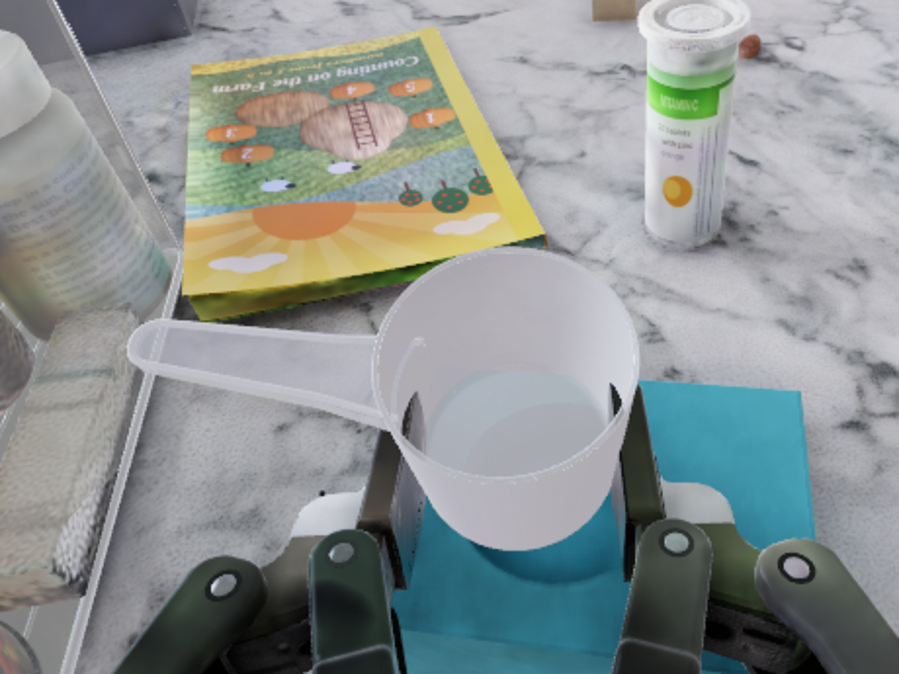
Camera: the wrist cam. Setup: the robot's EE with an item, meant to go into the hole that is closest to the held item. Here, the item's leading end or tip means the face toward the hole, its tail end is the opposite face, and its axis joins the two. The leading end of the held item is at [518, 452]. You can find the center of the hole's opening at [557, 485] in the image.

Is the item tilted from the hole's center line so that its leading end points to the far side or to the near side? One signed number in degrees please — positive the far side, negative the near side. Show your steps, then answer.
Leading end at [518, 452]
30 mm back along its center line: [510, 396]
If it were straight, that would be at [503, 367]
The difference has a component of 27.5 px to the near side
At about 3.98 px/mm, that's 27.5 / 3.98 = 6.9 mm
Its tail end leans asin(6.9 / 30) = 13° that way, so its leading end points to the far side
Answer: 13

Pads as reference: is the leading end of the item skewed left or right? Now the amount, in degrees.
0 deg

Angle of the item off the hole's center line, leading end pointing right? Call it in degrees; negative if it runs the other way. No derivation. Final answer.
-1

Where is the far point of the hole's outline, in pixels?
[544, 403]

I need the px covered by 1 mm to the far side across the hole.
3.7

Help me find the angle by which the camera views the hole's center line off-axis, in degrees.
31 deg

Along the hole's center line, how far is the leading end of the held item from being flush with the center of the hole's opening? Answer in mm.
16.0 mm

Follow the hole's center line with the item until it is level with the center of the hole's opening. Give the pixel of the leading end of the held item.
[524, 489]
